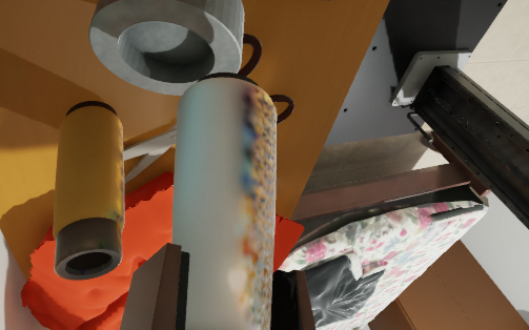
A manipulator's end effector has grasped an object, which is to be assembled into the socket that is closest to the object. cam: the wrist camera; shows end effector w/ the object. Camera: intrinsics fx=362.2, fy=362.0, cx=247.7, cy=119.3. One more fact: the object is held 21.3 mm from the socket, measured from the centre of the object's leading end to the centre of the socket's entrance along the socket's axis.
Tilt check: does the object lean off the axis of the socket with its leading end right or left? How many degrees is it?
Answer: left, 1°
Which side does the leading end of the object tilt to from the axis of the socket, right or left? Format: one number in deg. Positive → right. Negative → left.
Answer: -1
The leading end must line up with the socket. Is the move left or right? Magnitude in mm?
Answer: left, 30.0 mm
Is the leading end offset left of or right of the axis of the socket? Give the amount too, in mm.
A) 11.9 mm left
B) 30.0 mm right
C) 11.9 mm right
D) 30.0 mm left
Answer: B
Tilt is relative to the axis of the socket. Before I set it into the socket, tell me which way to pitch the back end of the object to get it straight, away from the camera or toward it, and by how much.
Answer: Away from the camera by 7°
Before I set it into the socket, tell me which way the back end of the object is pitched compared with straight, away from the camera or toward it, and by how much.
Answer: Toward the camera by 7°
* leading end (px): (227,95)
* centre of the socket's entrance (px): (167,55)
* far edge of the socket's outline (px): (166,82)
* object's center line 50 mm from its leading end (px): (223,200)
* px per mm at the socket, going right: 2.1
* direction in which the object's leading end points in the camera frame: [0.00, -0.81, 0.59]
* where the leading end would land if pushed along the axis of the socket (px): (230,58)
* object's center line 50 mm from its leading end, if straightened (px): (218,205)
